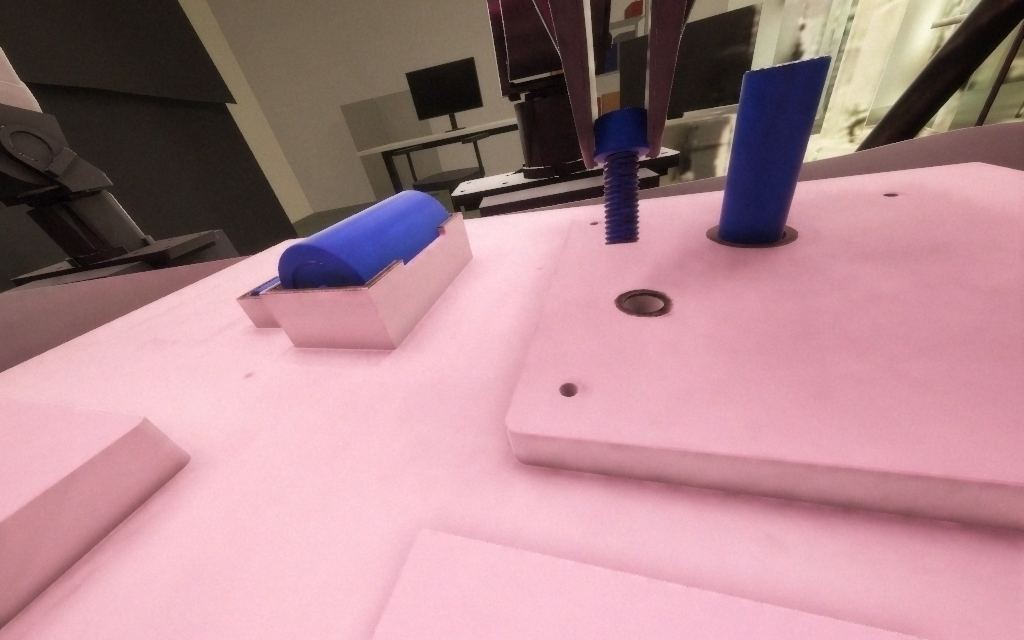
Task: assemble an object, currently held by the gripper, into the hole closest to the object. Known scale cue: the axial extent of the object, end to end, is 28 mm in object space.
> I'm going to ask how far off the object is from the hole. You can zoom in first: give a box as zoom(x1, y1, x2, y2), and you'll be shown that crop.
zoom(480, 120, 780, 420)
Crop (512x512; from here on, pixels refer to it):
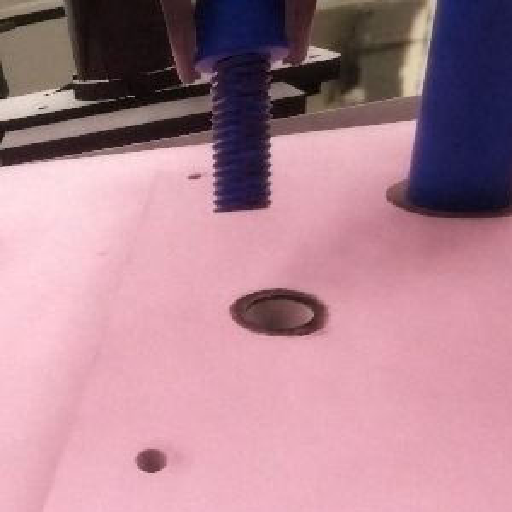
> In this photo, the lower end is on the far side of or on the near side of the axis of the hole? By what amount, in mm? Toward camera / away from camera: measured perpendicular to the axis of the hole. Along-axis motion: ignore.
10 mm to the far side
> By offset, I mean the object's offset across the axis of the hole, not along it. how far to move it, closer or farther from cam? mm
closer, 10 mm
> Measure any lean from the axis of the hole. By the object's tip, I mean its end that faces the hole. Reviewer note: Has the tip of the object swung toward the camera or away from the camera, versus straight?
The tip has swung 23° toward the camera.
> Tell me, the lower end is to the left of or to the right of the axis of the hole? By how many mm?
5 mm left
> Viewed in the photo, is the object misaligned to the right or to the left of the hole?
Left
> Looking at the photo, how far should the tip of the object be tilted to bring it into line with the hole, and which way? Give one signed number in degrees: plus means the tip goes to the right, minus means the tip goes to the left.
-2°
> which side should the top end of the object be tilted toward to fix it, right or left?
right
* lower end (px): [242, 211]
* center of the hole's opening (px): [279, 311]
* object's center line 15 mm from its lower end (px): [240, 100]
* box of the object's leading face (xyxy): [213, 208, 272, 213]
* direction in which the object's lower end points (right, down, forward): [0.08, 0.98, 0.18]
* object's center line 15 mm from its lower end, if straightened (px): [242, 101]
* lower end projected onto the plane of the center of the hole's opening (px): [242, 278]
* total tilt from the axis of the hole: 23 deg
